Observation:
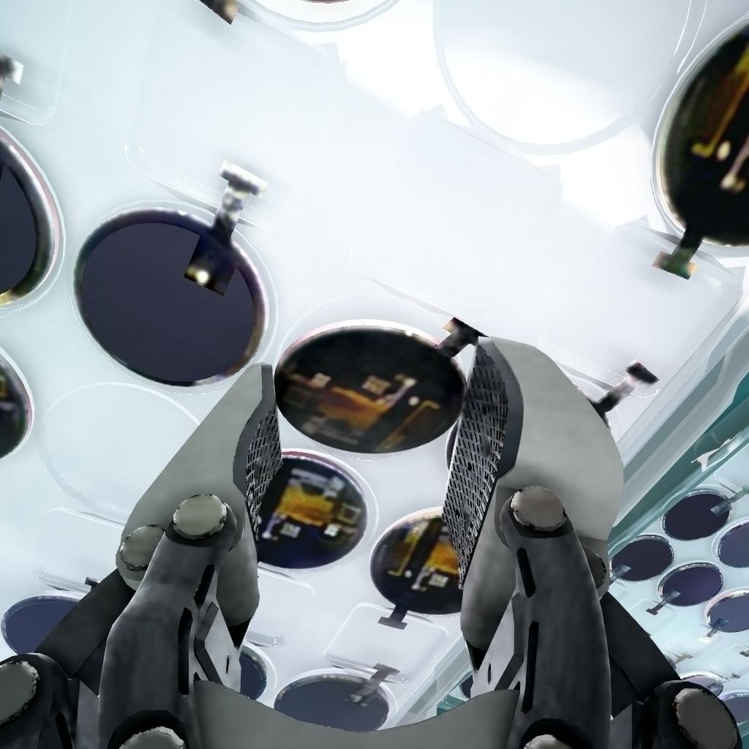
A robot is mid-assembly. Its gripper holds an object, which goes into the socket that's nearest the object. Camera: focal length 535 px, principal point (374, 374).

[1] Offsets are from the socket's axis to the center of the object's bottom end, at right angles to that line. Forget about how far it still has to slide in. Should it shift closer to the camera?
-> No
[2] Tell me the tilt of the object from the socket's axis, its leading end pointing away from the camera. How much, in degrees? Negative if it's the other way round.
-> -18
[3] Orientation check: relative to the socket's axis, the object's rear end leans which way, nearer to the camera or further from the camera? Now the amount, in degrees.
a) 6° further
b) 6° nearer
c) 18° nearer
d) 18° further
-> d
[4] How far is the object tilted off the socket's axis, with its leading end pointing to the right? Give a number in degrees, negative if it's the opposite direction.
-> 1
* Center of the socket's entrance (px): (369, 381)
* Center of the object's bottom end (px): (370, 389)
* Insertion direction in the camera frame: [0.01, -0.49, 0.87]
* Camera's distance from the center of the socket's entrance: 13.8 cm
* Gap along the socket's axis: 9.1 mm
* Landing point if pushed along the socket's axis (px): (370, 371)
